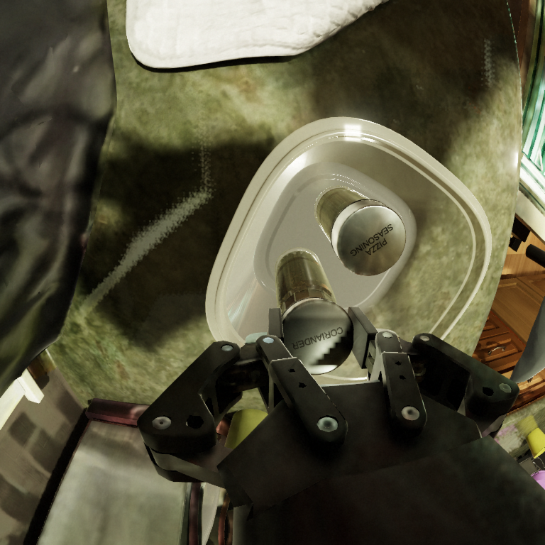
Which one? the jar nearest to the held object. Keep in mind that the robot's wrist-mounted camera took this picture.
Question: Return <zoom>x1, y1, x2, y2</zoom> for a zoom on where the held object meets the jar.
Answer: <zoom>260, 270, 370, 380</zoom>
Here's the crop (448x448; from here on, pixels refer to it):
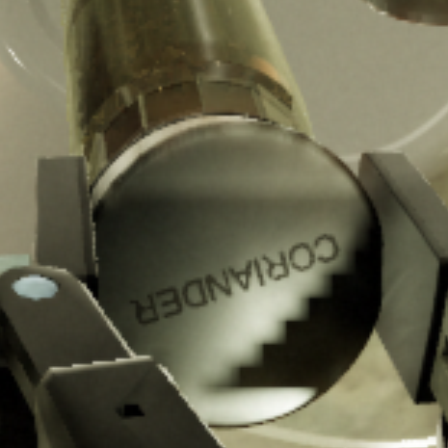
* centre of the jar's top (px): x=206, y=209
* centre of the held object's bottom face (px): x=217, y=261
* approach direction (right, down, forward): [-0.02, -0.43, 0.90]
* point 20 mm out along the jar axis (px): x=224, y=289
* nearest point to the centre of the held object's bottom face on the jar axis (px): x=217, y=261
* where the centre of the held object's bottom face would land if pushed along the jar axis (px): x=205, y=210
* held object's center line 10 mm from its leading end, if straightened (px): x=227, y=305
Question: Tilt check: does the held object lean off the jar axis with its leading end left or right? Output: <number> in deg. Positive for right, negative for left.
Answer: -7
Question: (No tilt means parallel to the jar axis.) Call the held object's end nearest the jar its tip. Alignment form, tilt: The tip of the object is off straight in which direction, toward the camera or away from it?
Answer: The tip is off straight by 28° away from the camera.
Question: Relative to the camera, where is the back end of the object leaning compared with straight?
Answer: Toward the camera
